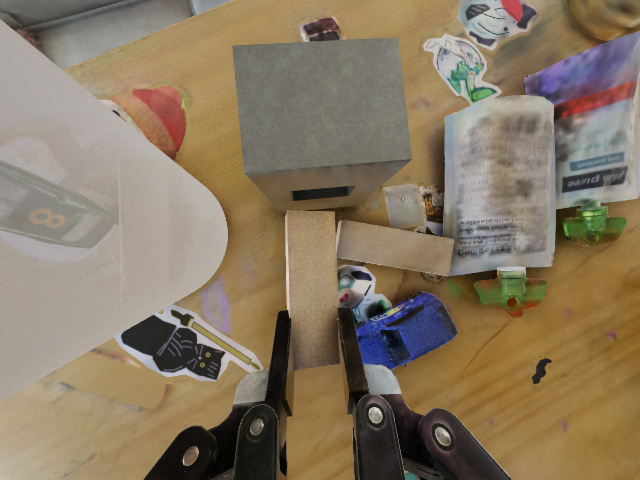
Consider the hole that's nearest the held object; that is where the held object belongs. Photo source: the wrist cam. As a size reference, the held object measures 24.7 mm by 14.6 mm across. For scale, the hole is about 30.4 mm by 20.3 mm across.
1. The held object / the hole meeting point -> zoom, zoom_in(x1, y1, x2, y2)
zoom_in(180, 160, 460, 440)
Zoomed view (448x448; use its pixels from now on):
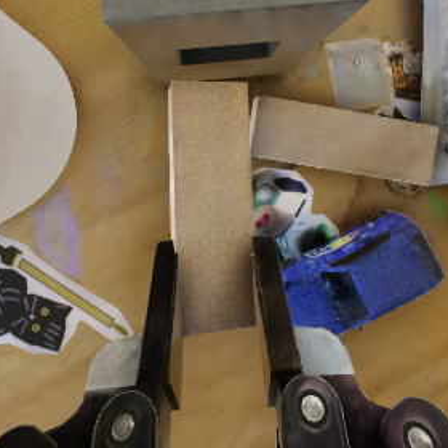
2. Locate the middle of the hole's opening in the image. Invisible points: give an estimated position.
(227, 54)
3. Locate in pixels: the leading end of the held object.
(206, 86)
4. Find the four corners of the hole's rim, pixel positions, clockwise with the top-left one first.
(175, 49), (282, 40), (269, 57), (181, 65)
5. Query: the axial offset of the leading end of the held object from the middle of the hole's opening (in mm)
8.1 mm
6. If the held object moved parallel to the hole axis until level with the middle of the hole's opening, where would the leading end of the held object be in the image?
(204, 62)
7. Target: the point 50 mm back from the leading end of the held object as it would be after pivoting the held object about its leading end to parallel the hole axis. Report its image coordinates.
(221, 235)
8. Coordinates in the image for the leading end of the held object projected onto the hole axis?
(229, 79)
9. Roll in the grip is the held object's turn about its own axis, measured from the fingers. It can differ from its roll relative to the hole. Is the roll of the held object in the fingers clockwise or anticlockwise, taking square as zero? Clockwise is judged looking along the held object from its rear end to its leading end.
Clockwise
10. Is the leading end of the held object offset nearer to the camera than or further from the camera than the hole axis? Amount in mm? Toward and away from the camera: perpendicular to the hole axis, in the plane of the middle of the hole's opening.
Further, 7.8 mm
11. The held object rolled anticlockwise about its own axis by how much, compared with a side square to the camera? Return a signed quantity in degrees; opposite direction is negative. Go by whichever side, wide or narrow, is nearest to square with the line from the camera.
-10
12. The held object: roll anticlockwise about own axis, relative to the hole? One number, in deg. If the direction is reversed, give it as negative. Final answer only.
-10
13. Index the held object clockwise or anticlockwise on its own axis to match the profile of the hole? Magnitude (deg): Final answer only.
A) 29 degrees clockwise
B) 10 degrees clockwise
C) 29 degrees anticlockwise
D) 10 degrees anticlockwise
D
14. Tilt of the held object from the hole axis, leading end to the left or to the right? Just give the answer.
Right
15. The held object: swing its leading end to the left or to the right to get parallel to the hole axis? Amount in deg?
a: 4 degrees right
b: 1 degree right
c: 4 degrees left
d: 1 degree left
c
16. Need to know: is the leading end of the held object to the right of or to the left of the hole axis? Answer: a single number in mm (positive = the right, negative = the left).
-7.7
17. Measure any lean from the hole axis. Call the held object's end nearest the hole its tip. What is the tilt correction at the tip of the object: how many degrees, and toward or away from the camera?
4° toward the camera
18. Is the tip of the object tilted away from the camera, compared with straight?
Yes
